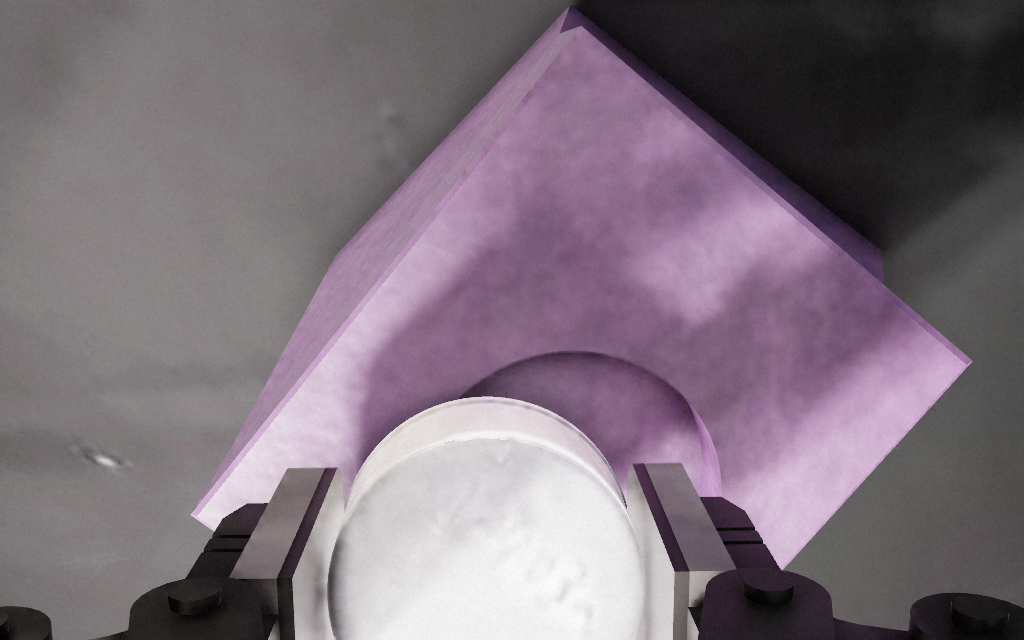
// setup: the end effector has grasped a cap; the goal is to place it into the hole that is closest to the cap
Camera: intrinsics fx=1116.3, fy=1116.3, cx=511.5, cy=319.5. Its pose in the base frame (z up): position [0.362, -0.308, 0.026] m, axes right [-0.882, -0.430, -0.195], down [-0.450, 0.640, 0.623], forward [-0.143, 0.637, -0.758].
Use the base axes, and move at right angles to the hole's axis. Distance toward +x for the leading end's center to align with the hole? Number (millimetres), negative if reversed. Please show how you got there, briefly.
Move to the right ≈ 12.7 mm, along [-0.80, -0.51, -0.30]
Move further from the camera ≈ -1.2 mm, along [-0.59, 0.70, 0.40]
x: 12.7 × -0.8 + -1.2 × -0.59 = -9.5 mm
So: -9.5

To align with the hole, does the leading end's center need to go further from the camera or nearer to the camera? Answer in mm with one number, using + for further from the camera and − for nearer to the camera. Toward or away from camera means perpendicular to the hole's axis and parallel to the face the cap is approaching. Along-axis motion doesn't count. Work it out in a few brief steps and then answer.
Leading end at [485, 538], hole at [568, 500]
Gap along the axis ≈ 6.3 mm
Pushed straight in, it lands at [484, 521]
Its miss has a component of 7.7 px further from the camera
Scale that way ≈ 6.38 px/mm
Offset = 7.7 / 6.38 = 1.2 mm
So: -1.2

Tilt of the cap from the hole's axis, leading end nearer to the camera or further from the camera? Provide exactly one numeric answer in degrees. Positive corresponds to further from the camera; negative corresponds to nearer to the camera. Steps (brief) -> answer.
Leading end at [485, 538]
20 mm back along its center line: [487, 584]
If it were straight, that would be at [489, 604]
The difference has a component of 19.2 px nearer to the camera
At about 7.44 px/mm, that's 19.2 / 7.44 = 2.6 mm
Its rear end leans asin(2.6 / 20) = 7° that way, so its leading end points further from the camera
So: 7

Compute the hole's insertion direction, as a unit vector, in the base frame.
[0.00, 0.50, -0.87]

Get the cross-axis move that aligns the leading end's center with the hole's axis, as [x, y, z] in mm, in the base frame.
[-9.5, -7.4, -4.3]

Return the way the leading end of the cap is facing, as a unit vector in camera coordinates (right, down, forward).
[-0.04, -0.09, 1.00]

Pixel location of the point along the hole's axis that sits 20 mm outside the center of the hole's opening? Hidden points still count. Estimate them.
[583, 558]

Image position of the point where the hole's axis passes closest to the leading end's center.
[573, 517]
